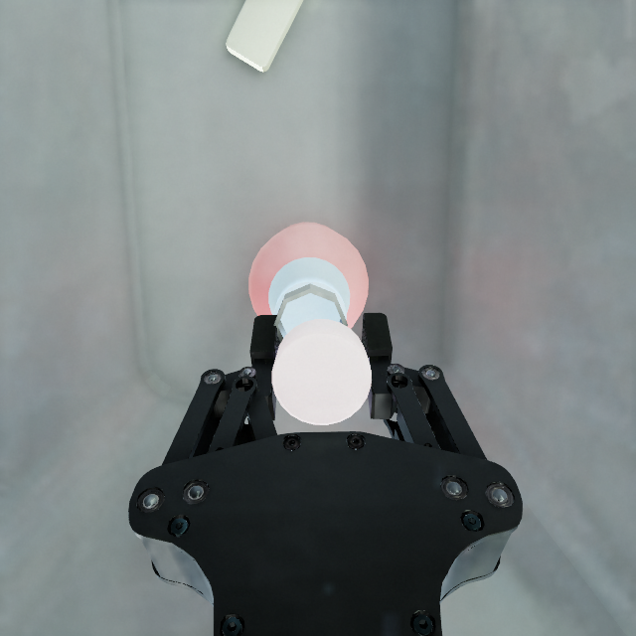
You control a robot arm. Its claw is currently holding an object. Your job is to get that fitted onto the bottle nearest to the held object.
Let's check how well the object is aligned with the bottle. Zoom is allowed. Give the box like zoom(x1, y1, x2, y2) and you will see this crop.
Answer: zoom(180, 210, 420, 450)
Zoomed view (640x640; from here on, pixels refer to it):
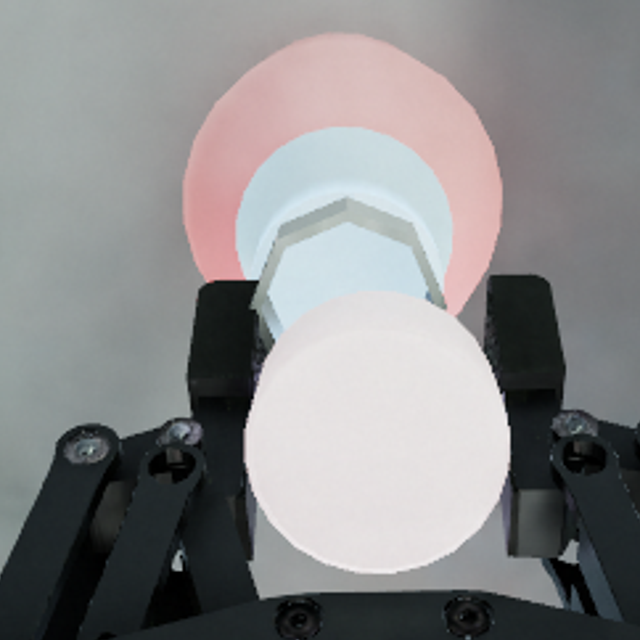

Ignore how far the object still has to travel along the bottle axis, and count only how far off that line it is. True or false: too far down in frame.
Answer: True

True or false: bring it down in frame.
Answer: False

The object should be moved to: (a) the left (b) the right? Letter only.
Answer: a

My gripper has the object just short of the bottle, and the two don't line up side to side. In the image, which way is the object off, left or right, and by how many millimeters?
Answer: Right, 3.4 mm
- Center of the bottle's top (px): (348, 309)
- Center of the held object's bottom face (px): (376, 409)
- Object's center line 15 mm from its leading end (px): (377, 447)
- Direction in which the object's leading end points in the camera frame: [0.00, -0.20, 0.98]

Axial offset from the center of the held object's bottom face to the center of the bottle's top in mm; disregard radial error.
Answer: Can't tell exactly when looking along the axis: about 1 to 19 mm. A side view would settle it.
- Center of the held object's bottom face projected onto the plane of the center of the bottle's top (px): (375, 400)
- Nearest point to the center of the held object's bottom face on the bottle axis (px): (348, 316)
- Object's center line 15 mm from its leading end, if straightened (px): (380, 447)
